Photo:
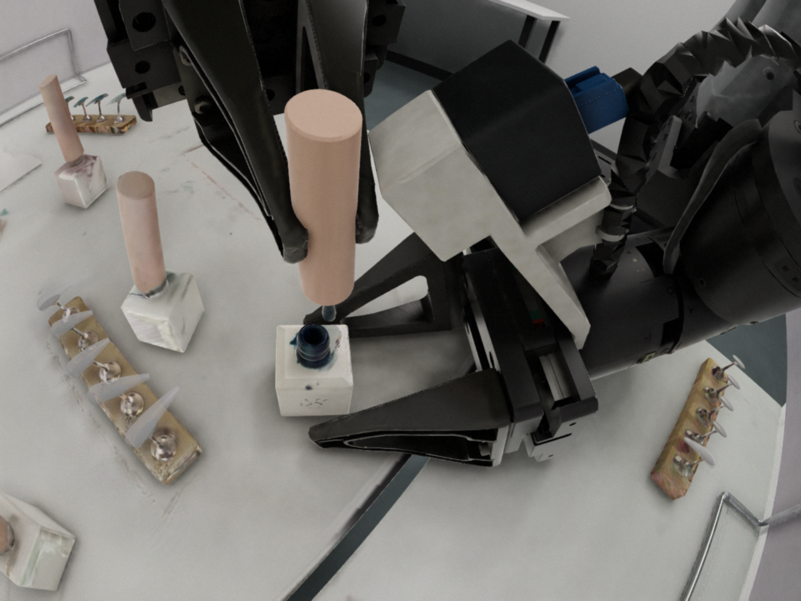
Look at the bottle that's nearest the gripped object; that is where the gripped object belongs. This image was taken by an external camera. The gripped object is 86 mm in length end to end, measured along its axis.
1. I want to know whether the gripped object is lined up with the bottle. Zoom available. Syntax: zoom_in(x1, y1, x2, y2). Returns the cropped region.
zoom_in(290, 240, 410, 360)
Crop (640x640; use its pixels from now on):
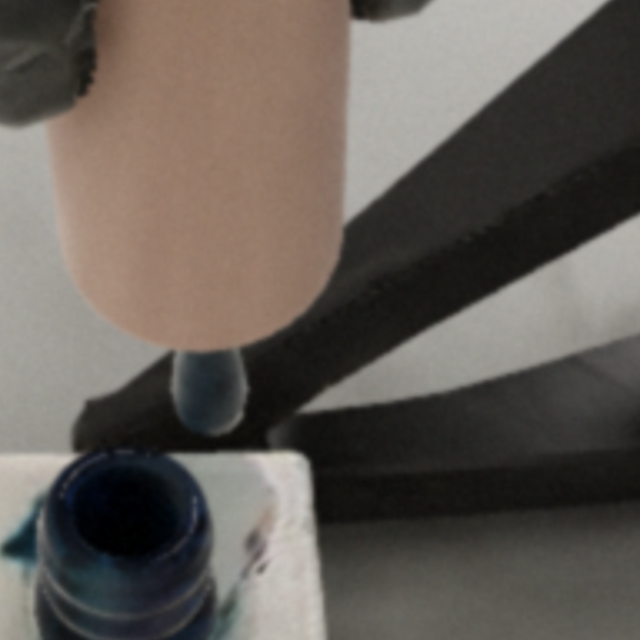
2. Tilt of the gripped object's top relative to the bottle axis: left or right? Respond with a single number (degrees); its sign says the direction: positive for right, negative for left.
-3
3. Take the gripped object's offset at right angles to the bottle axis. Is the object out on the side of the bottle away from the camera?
Yes
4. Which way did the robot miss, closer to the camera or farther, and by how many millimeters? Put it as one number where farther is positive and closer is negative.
+0.7 mm
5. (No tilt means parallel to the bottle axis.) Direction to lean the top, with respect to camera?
Away from the camera.
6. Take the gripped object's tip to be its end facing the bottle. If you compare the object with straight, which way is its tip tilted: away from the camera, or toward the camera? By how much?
Away from the camera, 13 degrees
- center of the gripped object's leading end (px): [211, 411]
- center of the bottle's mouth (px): [125, 506]
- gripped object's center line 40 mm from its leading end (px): [194, 75]
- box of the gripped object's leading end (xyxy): [177, 380, 244, 442]
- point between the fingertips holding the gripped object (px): [227, 20]
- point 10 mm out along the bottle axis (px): [126, 419]
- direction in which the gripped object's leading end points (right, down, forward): [-0.14, 0.44, 0.89]
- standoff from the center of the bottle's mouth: 10.3 mm
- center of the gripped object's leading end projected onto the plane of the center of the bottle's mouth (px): [205, 500]
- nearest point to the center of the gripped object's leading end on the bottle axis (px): [126, 417]
